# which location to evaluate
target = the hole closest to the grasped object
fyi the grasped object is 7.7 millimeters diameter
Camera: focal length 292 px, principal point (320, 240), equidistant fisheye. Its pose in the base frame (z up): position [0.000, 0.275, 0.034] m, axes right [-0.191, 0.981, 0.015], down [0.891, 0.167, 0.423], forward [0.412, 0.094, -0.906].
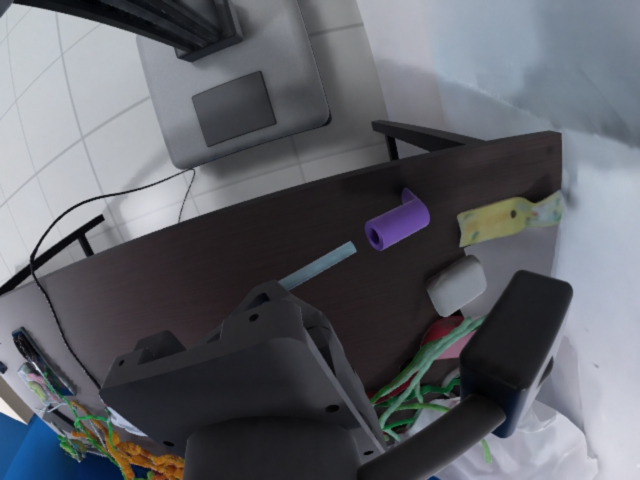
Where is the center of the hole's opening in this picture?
(373, 236)
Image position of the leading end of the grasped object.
(352, 246)
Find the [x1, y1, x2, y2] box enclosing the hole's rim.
[368, 227, 379, 244]
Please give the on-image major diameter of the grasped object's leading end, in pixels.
12 px
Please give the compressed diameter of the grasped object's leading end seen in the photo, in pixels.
3 px
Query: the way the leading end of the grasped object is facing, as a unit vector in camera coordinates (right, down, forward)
[0.86, -0.48, 0.19]
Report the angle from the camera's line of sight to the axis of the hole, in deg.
64°
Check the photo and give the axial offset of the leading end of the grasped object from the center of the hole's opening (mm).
16 mm
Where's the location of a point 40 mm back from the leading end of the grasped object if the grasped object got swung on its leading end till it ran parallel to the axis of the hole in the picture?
(294, 275)
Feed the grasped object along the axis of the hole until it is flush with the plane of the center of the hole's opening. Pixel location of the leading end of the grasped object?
(373, 236)
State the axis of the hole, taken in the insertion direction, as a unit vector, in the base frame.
[-0.41, 0.81, -0.42]
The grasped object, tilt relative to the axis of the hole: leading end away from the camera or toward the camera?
Toward
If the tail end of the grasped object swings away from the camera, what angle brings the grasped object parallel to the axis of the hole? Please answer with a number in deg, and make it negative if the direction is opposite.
-6
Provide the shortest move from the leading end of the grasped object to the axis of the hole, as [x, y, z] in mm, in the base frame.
[-0.1, 0.2, 0.4]
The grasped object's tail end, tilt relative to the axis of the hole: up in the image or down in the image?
Down
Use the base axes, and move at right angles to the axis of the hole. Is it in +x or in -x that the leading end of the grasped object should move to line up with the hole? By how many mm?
0 mm
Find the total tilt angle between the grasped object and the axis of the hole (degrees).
7°
